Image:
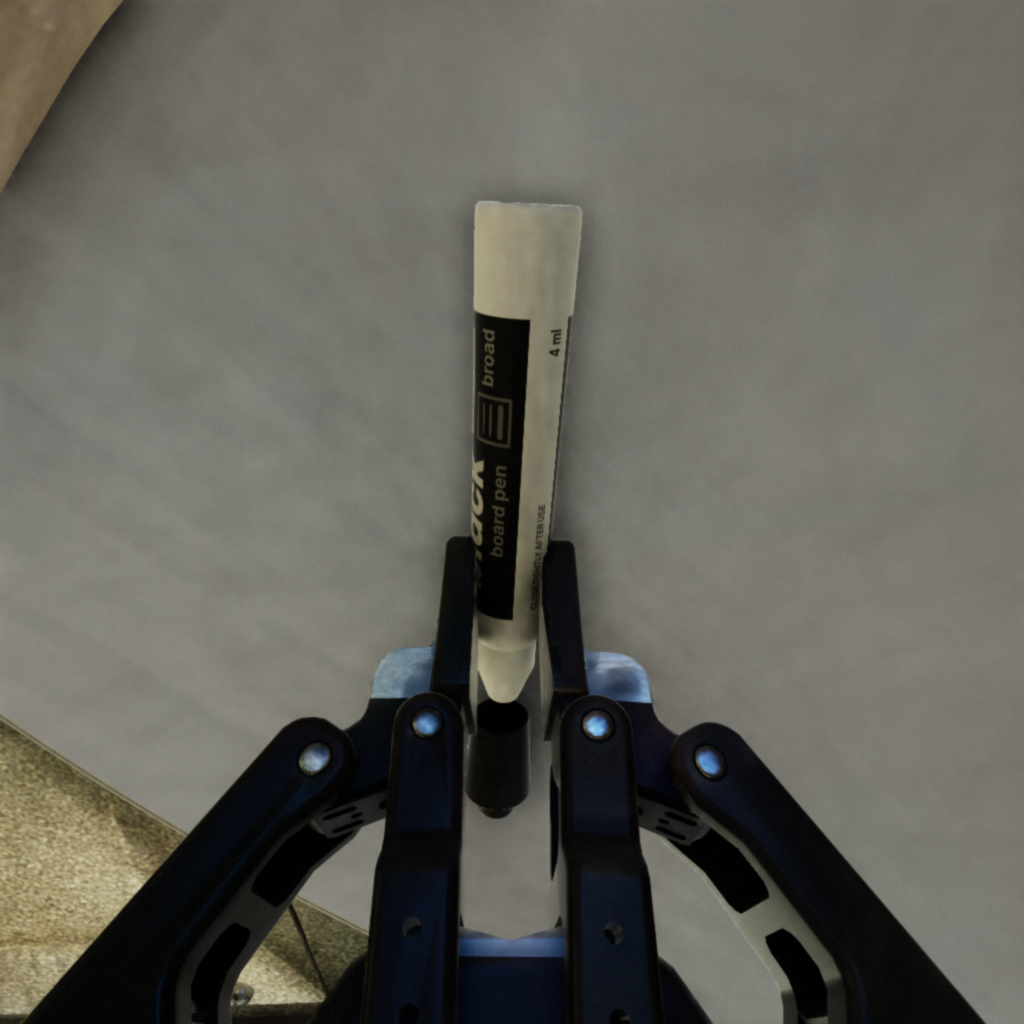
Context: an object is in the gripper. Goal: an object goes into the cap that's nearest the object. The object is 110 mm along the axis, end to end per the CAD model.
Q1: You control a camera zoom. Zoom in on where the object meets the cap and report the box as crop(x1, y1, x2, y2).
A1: crop(330, 530, 610, 810)
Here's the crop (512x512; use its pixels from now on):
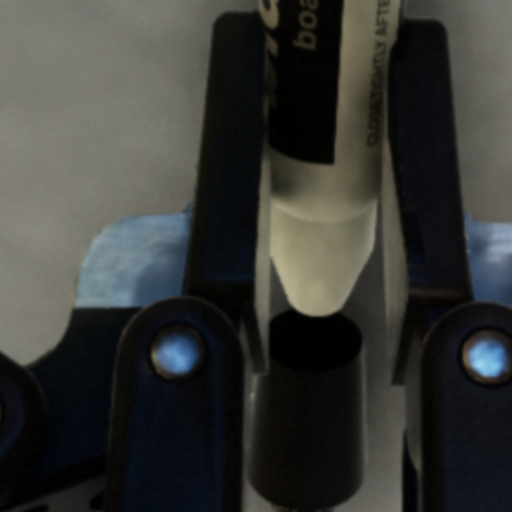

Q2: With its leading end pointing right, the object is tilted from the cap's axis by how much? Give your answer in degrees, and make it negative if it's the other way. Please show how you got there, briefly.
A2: Leading end at (316, 295)
30 mm back along its center line: (326, 113)
If it were straight, that would be at (327, 98)
The difference has a component of 0.4 px left
At about 7.88 px/mm, that's 0.4 / 7.88 = 0.1 mm
Its rear end leans asin(0.1 / 30) = 0° that way
So: 0

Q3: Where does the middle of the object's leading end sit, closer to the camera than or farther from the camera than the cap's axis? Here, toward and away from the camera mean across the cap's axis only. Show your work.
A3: Leading end at (316, 295), cap at (312, 340)
Gap along the axis ≈ 10.8 mm
Pushed straight in, it lands at (313, 359)
Its miss has a component of 19.2 px closer to the camera
Scale that way ≈ 4.62 px/mm
Offset = 19.2 / 4.62 = 4.2 mm
So: closer

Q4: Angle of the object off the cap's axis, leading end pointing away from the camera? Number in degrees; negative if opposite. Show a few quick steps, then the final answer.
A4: If it were straight, the object would be seen about 54° from end-on
It's seen about 47° from end-on
Its rear end leans 54 - 47 = 7° closer to the camera, so its leading end points farther from the camera
So: 7
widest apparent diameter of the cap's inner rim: 99 px
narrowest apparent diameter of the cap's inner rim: 64 px
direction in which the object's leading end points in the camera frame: [-0.05, 0.89, 0.46]
